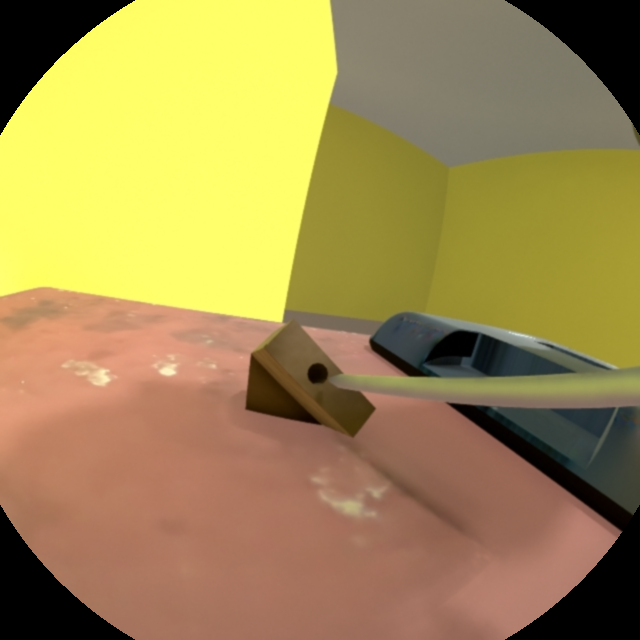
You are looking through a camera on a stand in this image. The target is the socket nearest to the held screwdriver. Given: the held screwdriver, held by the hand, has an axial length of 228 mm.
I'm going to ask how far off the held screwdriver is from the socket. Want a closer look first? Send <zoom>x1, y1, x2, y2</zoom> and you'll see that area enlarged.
<zoom>290, 350, 390, 450</zoom>
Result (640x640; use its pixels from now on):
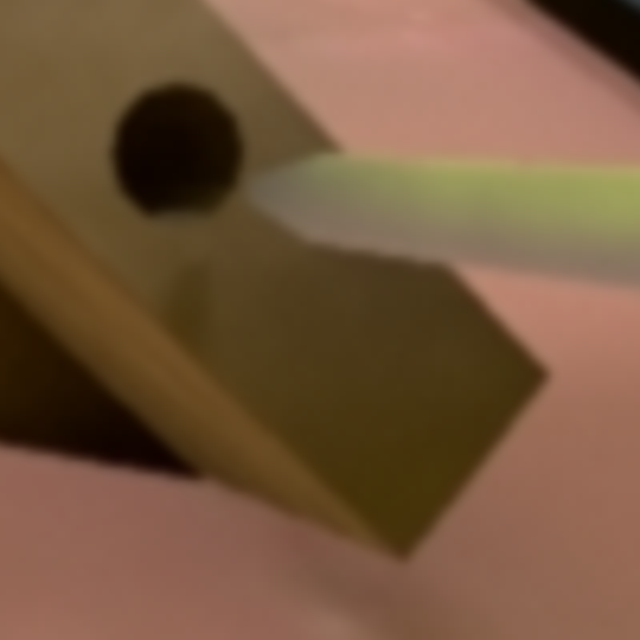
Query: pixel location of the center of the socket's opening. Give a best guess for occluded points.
(178, 153)
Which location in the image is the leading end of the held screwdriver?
(261, 190)
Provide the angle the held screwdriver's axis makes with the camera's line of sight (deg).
26
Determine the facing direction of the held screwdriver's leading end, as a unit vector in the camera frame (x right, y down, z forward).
[-0.39, 0.16, 0.91]
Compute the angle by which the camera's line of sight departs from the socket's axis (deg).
23
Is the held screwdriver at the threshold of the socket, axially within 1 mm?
no
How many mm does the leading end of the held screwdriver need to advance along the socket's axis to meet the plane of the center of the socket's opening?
5.1 mm
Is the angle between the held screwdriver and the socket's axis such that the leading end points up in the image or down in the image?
up
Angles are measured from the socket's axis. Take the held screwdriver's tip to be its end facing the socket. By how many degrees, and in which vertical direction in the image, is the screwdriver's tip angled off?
2° up
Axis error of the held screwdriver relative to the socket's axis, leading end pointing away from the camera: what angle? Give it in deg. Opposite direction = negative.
0
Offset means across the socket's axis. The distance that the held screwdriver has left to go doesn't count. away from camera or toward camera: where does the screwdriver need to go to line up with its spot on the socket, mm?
toward camera, 2.4 mm
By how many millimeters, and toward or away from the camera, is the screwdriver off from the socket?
2.4 mm away from the camera.
